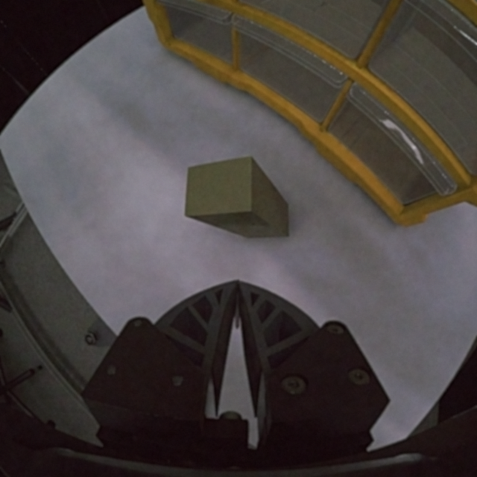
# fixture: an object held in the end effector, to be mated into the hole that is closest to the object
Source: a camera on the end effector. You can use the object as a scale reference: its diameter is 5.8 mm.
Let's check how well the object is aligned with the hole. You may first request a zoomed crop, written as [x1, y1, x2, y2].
[160, 170, 360, 370]
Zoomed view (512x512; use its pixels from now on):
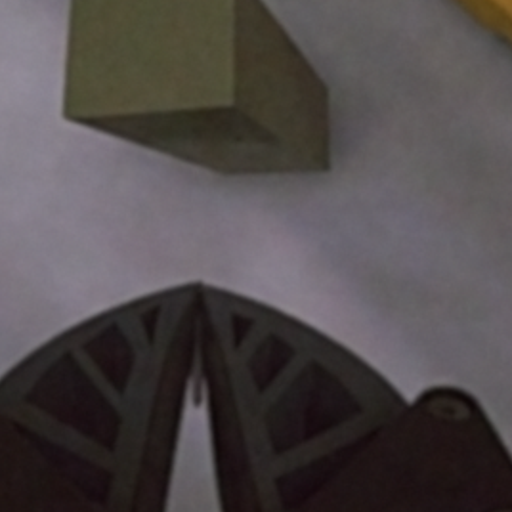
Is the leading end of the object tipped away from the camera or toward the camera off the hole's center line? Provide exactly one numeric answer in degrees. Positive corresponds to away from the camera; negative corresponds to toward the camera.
0
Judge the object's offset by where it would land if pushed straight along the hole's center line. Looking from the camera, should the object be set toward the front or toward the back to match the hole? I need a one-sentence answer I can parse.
It should be set toward the back.
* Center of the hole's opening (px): (211, 117)
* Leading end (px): (199, 286)
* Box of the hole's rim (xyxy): [191, 113, 231, 121]
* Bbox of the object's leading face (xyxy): [184, 286, 214, 287]
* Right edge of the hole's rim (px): (231, 117)
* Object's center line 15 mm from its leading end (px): (197, 361)
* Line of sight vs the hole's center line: 78 degrees
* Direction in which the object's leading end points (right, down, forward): [0.02, -0.99, 0.12]
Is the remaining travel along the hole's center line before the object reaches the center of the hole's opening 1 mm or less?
No
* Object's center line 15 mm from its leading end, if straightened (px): (198, 361)
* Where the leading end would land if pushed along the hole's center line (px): (202, 110)
